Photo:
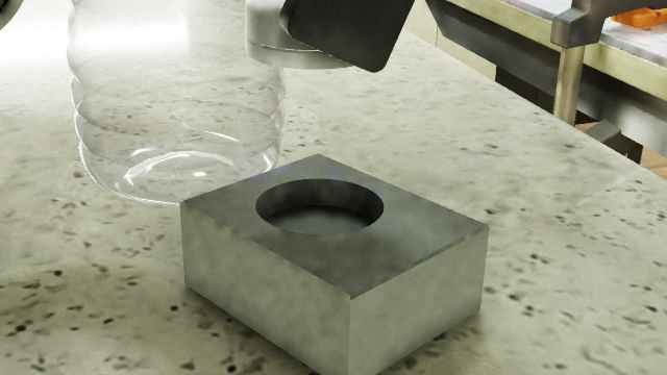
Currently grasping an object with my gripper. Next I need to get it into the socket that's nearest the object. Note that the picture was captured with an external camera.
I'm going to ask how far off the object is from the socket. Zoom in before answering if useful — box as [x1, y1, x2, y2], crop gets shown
[190, 0, 540, 350]
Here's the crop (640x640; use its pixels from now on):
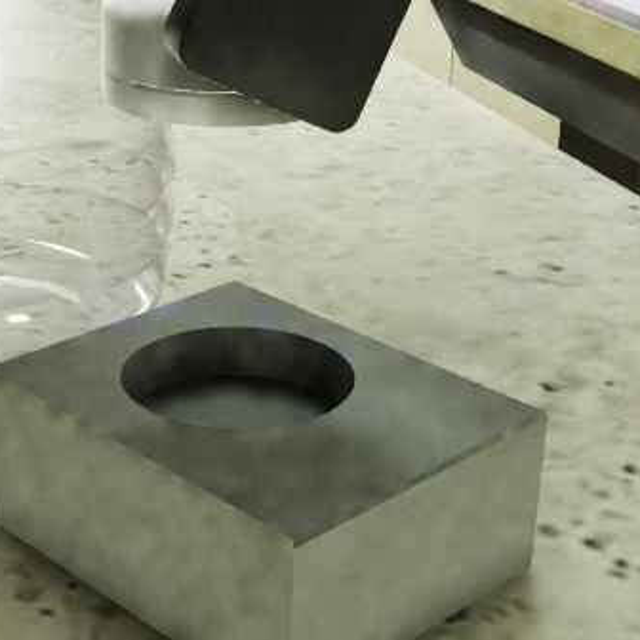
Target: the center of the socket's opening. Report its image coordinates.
(237, 374)
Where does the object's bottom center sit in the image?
(227, 96)
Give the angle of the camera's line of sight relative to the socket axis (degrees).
64°
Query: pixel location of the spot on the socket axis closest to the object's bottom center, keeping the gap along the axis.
(242, 93)
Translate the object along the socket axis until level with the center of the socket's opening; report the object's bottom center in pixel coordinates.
(223, 378)
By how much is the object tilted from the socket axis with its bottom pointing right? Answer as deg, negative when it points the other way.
0
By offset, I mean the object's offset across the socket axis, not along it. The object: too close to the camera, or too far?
Too close
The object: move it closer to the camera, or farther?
Farther
